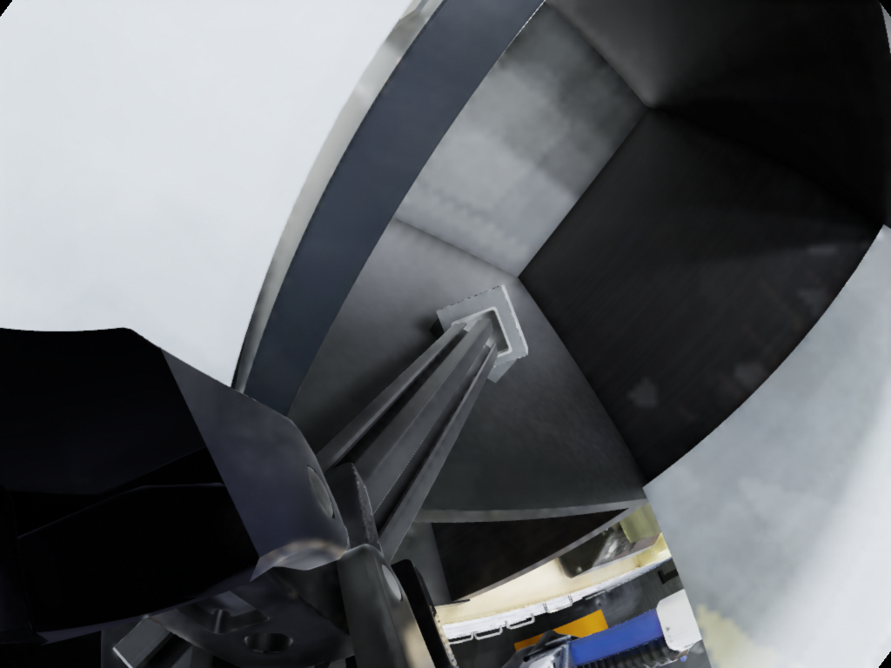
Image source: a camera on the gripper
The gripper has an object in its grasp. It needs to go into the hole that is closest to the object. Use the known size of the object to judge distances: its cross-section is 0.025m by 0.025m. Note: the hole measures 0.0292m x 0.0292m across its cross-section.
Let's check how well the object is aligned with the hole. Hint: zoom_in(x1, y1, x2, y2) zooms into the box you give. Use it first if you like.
zoom_in(420, 280, 550, 410)
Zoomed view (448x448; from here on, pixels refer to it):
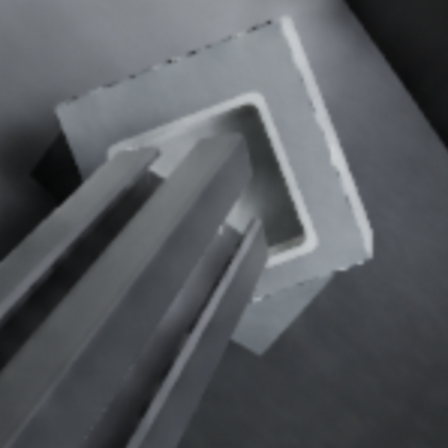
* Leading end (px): [191, 208]
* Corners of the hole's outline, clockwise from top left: [114, 153], [254, 100], [309, 242], [169, 292]
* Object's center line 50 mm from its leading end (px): [118, 307]
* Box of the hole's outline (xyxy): [114, 100, 309, 292]
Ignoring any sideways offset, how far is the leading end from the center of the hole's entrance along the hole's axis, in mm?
Can't tell exactly when looking along the axis: about 0 to 21 mm. A side view would help.
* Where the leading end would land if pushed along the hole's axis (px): [201, 196]
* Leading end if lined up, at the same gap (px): [201, 209]
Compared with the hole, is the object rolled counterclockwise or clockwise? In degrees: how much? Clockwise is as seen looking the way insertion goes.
Clockwise, 11°
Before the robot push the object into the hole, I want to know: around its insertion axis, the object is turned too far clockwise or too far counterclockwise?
Too far clockwise
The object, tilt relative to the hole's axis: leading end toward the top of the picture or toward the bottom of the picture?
Up
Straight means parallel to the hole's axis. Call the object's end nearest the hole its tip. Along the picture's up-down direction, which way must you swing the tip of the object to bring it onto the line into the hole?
Downward
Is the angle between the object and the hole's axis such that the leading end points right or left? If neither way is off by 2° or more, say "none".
Right
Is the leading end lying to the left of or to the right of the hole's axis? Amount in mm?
Left, 2 mm
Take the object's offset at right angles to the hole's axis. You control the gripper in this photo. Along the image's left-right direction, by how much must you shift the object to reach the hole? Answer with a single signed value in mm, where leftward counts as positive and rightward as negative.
-2 mm
